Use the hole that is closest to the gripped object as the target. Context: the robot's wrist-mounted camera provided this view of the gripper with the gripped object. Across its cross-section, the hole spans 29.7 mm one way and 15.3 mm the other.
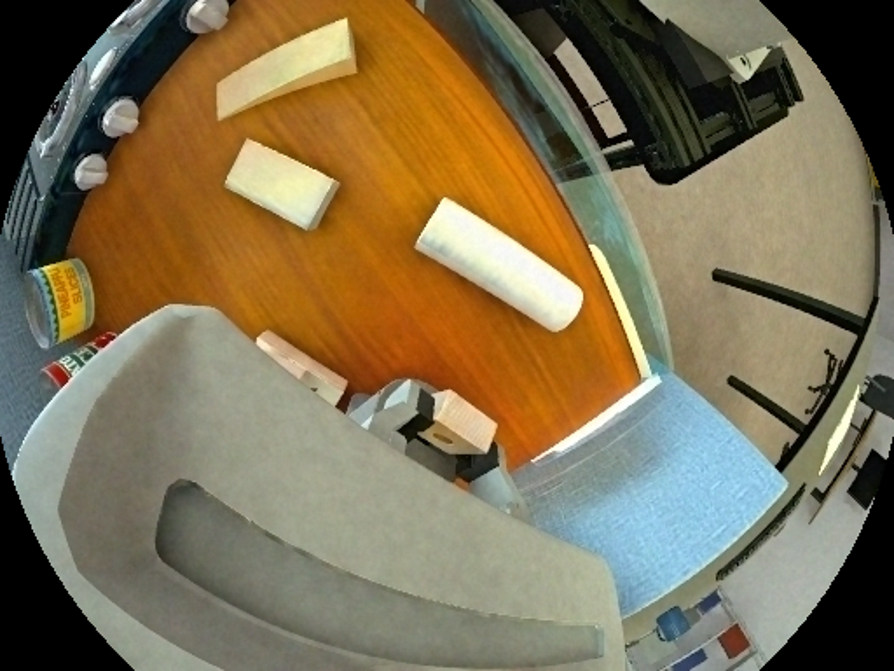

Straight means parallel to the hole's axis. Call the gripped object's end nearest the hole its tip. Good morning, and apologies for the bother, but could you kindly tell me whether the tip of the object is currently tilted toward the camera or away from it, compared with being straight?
Away
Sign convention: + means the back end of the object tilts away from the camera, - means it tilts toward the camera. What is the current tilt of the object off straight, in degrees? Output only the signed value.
-17
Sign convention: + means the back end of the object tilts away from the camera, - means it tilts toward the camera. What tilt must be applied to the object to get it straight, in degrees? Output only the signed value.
+17
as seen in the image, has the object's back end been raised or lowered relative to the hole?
it's been lowered.
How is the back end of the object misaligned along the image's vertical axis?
Tilted down
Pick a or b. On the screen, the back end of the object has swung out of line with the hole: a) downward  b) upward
a
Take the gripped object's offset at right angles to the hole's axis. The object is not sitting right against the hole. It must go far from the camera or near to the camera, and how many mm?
Far from the camera, by 2 mm.
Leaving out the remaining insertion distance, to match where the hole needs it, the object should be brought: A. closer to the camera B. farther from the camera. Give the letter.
B
